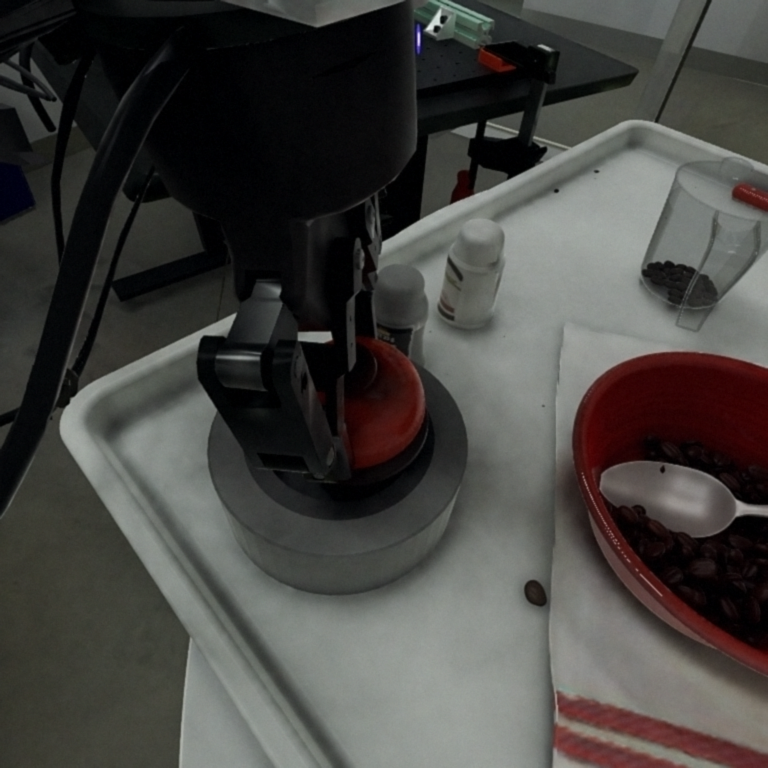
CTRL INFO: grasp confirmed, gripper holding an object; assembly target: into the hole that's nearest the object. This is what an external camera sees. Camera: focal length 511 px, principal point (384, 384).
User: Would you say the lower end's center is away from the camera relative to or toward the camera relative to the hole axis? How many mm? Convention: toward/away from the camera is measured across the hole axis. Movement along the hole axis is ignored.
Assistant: away, 4 mm
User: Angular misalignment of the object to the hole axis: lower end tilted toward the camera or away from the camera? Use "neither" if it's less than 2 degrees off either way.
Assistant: neither
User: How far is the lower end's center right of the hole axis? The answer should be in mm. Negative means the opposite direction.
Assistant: 7
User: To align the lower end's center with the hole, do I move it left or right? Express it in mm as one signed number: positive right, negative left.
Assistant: -7
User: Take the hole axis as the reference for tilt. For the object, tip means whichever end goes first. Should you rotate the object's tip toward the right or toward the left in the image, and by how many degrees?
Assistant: Toward the left, 2°
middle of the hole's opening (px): (340, 431)
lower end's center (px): (354, 420)
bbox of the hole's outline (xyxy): [262, 374, 416, 501]
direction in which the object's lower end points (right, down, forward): [-0.01, 0.64, 0.77]
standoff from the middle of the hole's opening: 4 mm
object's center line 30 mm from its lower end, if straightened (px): (354, 380)
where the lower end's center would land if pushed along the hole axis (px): (354, 424)
